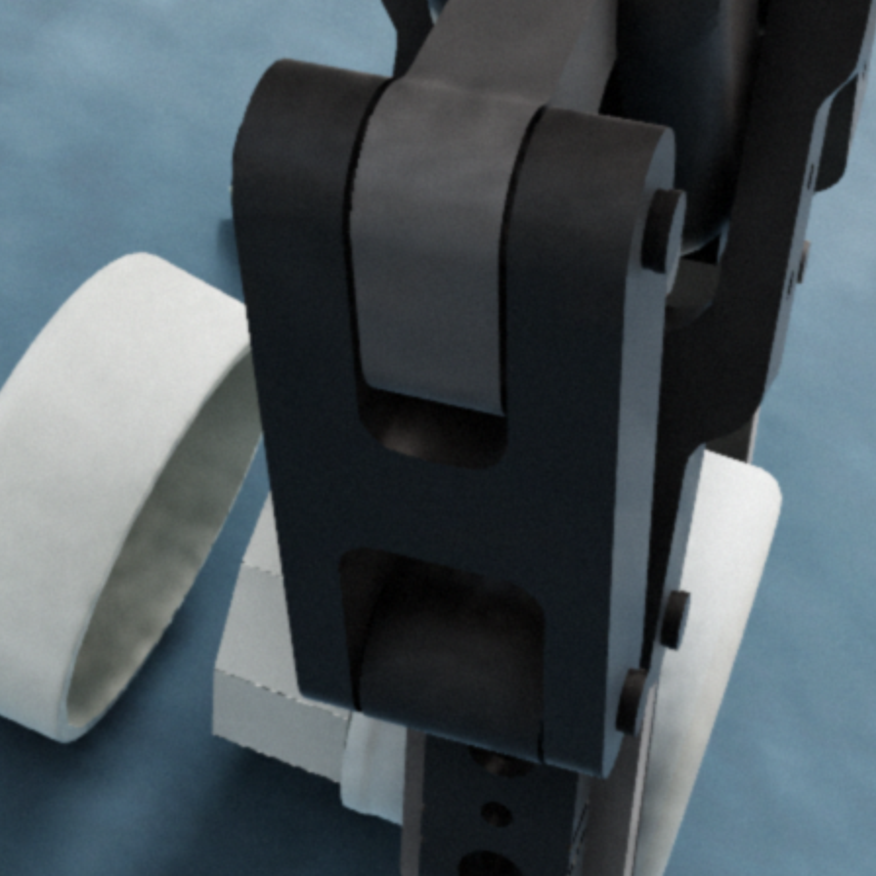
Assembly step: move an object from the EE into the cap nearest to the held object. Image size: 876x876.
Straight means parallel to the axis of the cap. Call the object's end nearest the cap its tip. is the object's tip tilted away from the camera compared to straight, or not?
yes

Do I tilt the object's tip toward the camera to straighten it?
Yes.

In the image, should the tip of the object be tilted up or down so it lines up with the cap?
up

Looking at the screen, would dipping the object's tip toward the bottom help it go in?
No

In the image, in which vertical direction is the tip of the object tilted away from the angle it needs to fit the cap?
Down

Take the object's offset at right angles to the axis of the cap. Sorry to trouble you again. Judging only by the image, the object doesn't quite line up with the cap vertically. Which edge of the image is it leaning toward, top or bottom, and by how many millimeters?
Top, 4.8 mm

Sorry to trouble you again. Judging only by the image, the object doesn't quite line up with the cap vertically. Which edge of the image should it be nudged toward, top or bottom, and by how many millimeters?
Bottom, 4.8 mm
